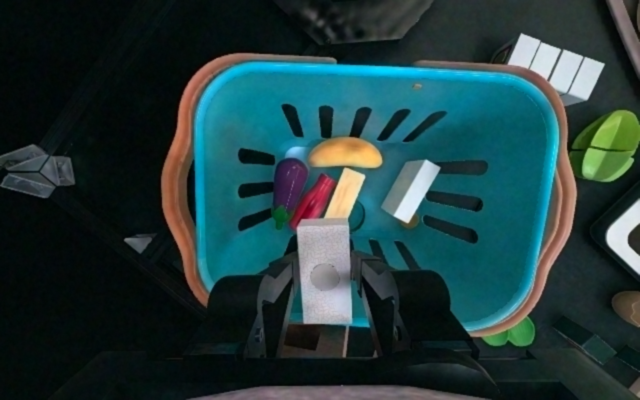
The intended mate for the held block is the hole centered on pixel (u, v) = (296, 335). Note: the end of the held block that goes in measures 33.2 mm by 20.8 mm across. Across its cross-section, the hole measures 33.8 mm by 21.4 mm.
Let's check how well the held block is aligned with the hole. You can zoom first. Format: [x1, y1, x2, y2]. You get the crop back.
[200, 180, 410, 390]
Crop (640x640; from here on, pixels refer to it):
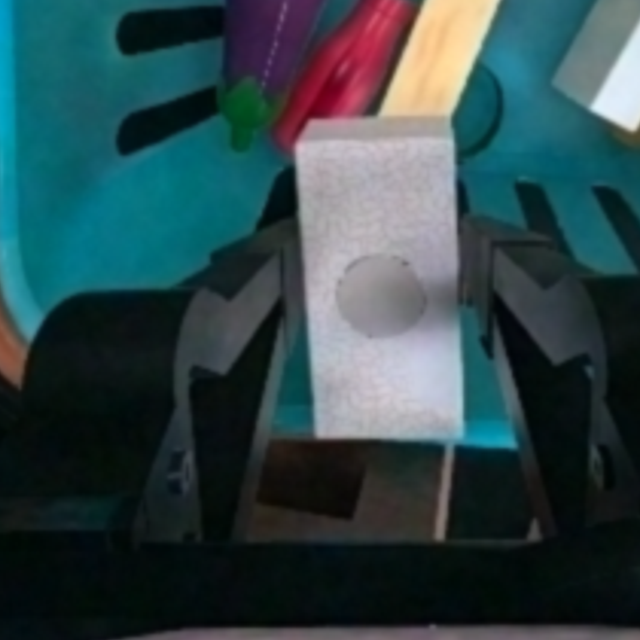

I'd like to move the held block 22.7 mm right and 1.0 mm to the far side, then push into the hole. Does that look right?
No. That move goes the wrong way. Swing the held block's back end 4 degrees right, pivoting on its leading end. Roll it 7 degrees clockwise, as seen from its back end. Shift the held block 22.7 mm left and 1.0 mm to the far side. Then guide it straight in.

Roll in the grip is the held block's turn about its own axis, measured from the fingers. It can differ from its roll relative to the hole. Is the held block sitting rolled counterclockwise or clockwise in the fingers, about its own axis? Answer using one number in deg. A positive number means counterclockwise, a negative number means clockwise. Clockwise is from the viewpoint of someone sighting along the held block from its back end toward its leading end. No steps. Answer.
-3

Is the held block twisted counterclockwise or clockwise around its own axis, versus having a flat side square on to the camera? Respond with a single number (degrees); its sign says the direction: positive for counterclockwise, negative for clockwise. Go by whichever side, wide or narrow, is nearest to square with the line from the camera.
-4

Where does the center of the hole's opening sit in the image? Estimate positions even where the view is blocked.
[293, 473]

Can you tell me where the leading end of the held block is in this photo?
[390, 409]

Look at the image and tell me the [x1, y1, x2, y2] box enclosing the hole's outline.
[208, 433, 370, 520]

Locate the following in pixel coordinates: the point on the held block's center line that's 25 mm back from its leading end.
[385, 310]

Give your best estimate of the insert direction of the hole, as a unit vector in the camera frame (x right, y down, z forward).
[-0.02, 0.99, 0.13]

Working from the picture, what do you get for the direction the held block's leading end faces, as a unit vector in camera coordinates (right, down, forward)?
[0.05, 0.99, 0.15]

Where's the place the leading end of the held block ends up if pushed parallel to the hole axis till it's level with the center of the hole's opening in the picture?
[388, 476]

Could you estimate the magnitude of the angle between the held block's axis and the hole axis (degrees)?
5
